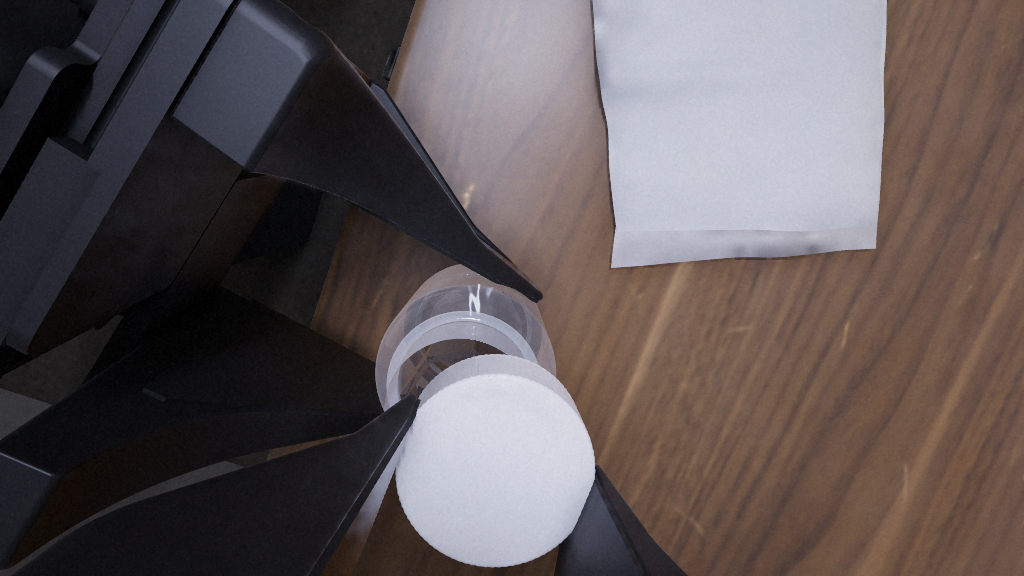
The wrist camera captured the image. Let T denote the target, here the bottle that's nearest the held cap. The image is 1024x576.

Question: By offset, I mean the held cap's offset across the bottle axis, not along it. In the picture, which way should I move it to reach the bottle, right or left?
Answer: left

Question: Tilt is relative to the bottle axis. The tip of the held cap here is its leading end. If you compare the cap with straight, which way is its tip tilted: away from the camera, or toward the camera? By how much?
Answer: Away from the camera, 4 degrees

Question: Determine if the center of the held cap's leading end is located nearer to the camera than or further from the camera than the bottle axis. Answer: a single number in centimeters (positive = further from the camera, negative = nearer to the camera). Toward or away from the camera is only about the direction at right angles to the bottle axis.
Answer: 0.5

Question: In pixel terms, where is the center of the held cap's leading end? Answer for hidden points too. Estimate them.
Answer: (495, 440)

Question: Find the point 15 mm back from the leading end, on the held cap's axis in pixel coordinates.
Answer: (495, 467)

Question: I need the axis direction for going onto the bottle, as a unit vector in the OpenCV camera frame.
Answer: [-0.03, -0.16, 0.99]

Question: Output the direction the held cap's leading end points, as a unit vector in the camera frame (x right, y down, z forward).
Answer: [-0.03, -0.10, 0.99]

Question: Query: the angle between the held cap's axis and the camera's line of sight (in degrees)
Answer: 19°

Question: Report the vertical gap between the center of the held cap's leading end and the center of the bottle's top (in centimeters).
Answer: 0.3 cm

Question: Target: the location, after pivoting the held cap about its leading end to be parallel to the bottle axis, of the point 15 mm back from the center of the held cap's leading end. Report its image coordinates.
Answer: (495, 472)

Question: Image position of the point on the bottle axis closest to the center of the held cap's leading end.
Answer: (460, 414)

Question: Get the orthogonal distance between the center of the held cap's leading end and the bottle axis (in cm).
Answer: 0.9 cm
